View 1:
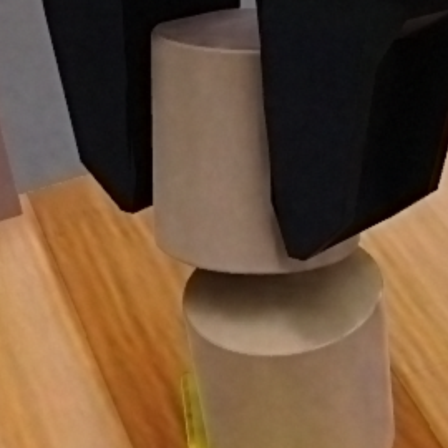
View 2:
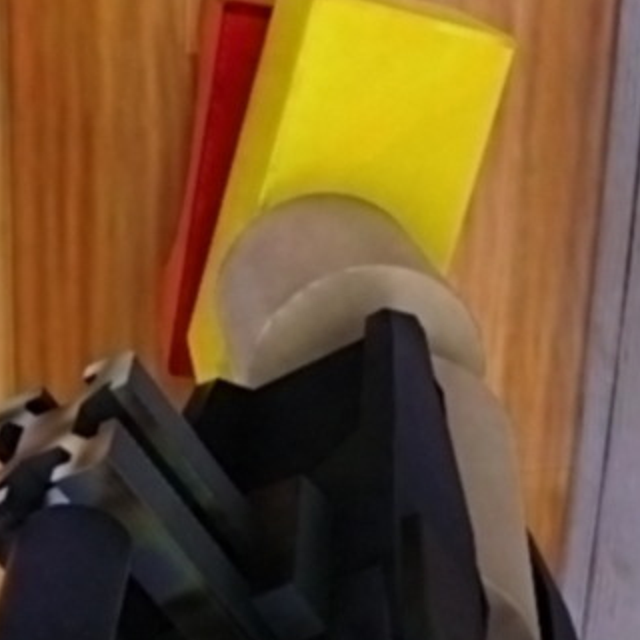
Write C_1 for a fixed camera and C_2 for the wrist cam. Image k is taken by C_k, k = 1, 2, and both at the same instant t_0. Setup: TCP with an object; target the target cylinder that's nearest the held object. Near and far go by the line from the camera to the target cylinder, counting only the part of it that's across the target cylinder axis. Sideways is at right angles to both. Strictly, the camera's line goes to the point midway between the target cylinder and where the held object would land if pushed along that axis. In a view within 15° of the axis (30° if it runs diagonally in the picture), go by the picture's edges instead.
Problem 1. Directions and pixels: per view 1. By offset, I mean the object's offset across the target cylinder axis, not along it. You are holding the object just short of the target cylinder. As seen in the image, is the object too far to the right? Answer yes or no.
No
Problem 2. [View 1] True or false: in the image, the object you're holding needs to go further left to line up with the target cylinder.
False
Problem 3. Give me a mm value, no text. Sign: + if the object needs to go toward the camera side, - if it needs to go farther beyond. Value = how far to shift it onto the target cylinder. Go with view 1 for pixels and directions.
5.5
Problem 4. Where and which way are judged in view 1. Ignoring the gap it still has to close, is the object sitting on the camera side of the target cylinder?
No
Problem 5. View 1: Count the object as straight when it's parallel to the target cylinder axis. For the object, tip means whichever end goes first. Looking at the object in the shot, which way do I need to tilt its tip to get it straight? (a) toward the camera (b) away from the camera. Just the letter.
b
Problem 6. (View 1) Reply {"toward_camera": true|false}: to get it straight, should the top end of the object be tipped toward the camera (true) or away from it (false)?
{"toward_camera": true}
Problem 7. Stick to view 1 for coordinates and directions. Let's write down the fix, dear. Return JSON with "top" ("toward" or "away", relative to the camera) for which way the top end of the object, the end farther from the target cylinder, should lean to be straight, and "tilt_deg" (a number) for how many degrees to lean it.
{"top": "toward", "tilt_deg": 17}
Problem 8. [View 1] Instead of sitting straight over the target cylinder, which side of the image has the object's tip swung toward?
Left
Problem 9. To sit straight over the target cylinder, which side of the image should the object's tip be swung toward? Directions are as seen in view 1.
Right
